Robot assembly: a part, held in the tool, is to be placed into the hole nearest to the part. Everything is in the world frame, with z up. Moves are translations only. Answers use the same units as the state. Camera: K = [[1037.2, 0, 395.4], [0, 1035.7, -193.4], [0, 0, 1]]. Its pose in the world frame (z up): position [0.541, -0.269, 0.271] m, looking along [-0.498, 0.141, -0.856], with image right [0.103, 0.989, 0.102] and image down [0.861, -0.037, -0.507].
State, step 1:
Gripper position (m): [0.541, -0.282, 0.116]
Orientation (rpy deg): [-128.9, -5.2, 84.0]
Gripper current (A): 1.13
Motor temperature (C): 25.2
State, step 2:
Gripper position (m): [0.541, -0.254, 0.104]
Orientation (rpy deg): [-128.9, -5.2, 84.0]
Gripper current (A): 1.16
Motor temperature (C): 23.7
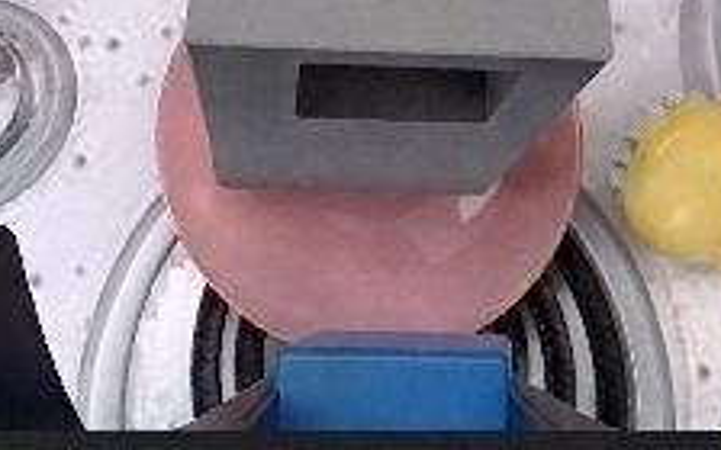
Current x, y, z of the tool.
[0.541, -0.254, 0.104]
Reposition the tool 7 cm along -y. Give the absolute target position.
[0.541, -0.324, 0.104]
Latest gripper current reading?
1.16 A
